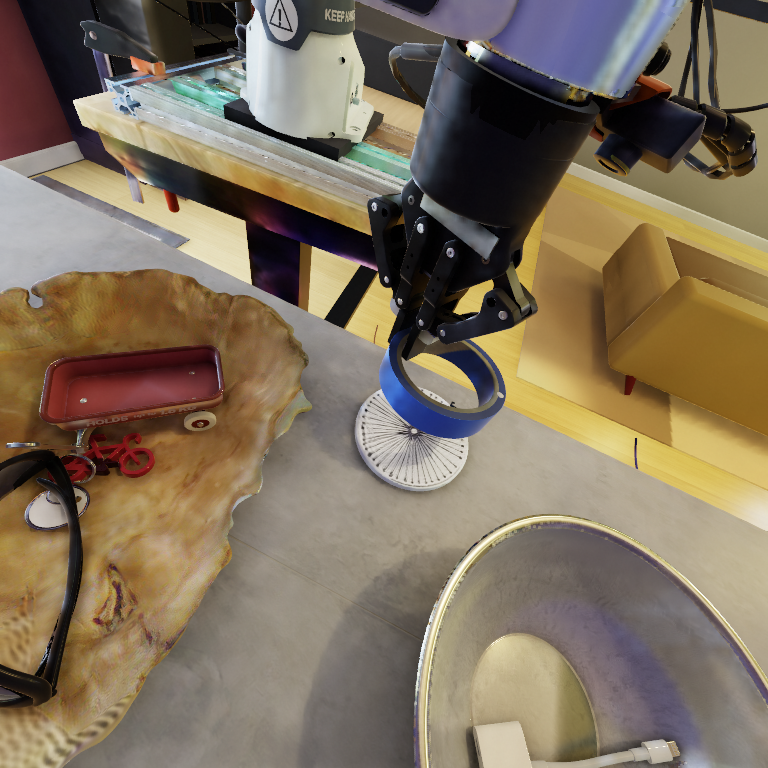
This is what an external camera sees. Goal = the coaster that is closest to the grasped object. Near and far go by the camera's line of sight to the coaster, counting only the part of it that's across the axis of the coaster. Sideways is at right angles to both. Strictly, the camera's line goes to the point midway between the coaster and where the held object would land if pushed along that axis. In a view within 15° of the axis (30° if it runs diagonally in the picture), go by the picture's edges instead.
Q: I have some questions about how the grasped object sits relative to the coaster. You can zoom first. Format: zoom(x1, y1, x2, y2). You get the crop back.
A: zoom(270, 320, 520, 570)
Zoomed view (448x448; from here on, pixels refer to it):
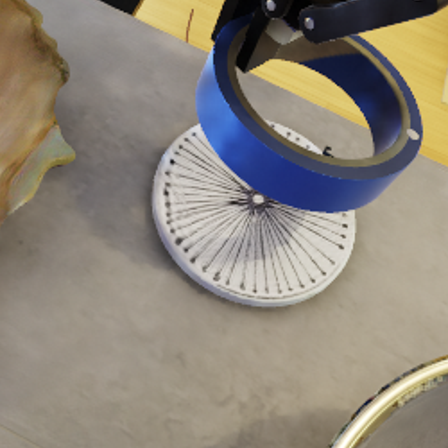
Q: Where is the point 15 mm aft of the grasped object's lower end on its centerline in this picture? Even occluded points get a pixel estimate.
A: (311, 99)
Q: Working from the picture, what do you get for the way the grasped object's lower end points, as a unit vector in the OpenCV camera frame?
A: [-0.30, 0.62, 0.72]
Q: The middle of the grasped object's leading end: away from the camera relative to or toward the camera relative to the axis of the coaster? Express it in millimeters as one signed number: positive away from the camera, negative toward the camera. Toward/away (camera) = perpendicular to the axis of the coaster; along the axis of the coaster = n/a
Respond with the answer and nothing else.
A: +11
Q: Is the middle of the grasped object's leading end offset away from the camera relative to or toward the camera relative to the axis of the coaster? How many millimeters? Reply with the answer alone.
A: 11 mm away
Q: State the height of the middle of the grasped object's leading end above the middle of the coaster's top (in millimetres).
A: 52
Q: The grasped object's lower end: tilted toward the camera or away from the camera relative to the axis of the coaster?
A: toward
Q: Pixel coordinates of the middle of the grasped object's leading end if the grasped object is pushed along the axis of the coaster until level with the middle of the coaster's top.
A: (262, 181)
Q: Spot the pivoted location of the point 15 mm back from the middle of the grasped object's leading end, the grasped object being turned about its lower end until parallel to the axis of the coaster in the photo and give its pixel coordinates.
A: (308, 100)
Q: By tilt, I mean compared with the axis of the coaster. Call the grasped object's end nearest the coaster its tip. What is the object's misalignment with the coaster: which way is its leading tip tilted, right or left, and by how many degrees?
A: Left, 3 degrees
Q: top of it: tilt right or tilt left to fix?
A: left
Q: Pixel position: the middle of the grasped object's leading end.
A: (297, 121)
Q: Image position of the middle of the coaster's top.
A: (257, 199)
